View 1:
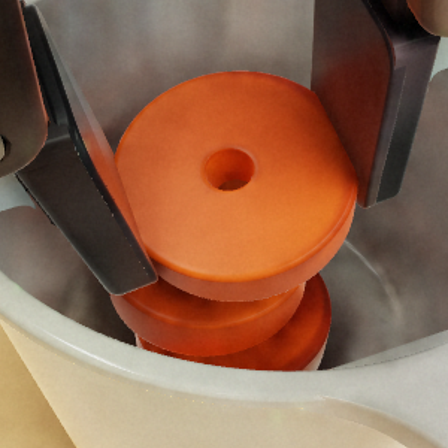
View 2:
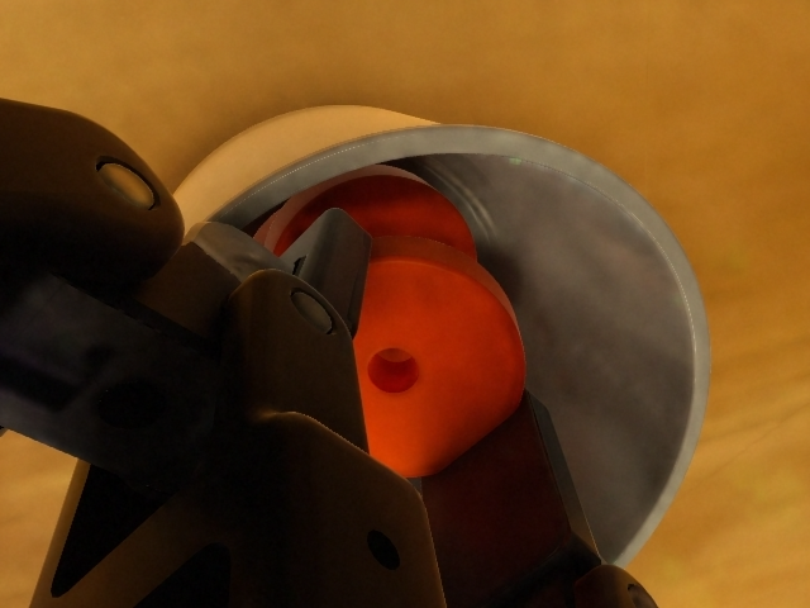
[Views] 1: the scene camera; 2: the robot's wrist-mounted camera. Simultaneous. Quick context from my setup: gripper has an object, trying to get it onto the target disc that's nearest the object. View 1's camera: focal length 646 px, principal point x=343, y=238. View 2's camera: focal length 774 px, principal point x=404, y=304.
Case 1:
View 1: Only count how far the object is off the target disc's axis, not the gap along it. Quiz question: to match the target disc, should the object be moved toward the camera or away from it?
Away from it
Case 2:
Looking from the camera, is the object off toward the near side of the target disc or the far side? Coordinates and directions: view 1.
Near side
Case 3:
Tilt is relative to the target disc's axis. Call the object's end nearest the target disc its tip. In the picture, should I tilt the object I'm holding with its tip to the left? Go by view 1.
Yes
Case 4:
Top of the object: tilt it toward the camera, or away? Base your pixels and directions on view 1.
Away
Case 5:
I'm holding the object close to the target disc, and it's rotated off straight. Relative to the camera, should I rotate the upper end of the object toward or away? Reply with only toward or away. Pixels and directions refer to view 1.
away
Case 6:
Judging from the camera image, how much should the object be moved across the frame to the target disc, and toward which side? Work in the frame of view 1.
5.2 mm toward the left
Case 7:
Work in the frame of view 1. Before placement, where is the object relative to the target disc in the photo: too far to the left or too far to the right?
It's too far to the right.
